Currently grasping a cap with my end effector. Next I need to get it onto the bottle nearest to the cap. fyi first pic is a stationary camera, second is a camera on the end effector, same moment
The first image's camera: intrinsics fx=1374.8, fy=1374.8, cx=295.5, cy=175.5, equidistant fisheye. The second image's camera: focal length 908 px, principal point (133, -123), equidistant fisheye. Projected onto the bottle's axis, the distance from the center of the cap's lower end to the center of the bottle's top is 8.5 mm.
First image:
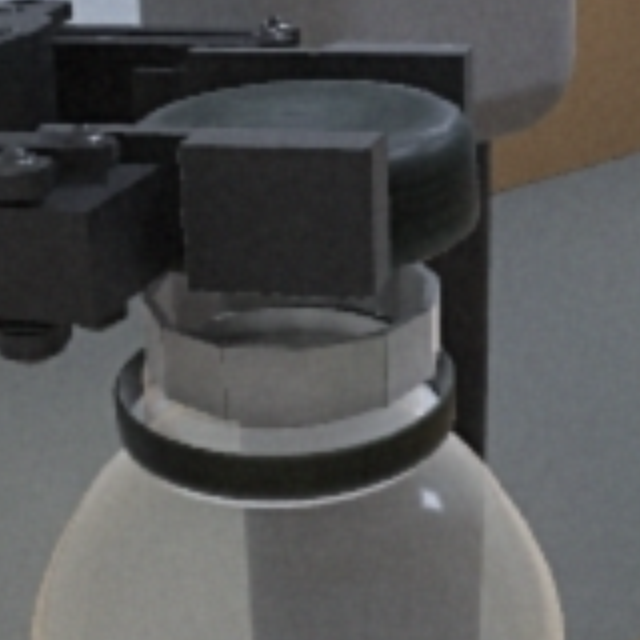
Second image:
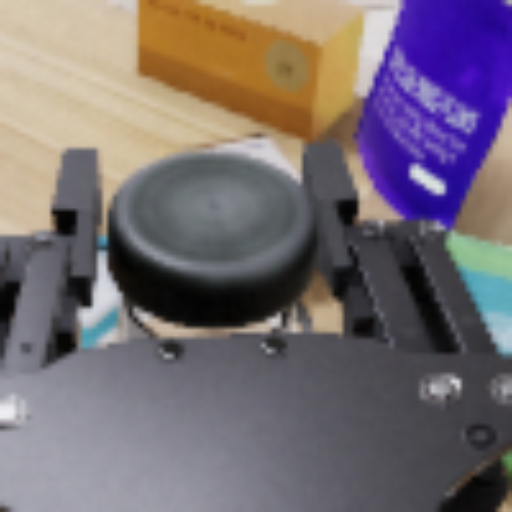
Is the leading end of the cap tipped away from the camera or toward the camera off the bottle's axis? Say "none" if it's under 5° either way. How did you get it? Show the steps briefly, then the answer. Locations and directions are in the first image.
Leading end at (300, 221)
10 mm back along its center line: (295, 138)
If it were straight, that would be at (297, 139)
The difference has a component of 0.3 px away from the camera
At about 2.42 px/mm, that's 0.3 / 2.42 = 0.1 mm
Its top leans asin(0.1 / 10) = 1° that way, so its leading end points toward the camera
So: none
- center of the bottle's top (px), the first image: (290, 288)
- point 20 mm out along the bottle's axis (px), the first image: (284, 125)
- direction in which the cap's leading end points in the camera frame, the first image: [0.06, 0.96, 0.29]
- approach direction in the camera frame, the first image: [0.04, 0.95, 0.30]
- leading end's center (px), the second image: (210, 255)
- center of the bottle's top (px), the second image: (209, 290)
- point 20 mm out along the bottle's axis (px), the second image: (215, 215)
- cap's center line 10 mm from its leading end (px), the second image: (213, 217)
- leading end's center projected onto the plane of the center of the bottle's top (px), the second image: (208, 285)
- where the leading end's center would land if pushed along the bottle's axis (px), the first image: (303, 288)

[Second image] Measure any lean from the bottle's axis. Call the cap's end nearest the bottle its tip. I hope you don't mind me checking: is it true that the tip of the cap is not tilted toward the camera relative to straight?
Yes

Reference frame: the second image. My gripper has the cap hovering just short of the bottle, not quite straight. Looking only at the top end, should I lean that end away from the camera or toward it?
Away from the camera.

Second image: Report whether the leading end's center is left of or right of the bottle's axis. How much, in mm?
left, 0.3 mm
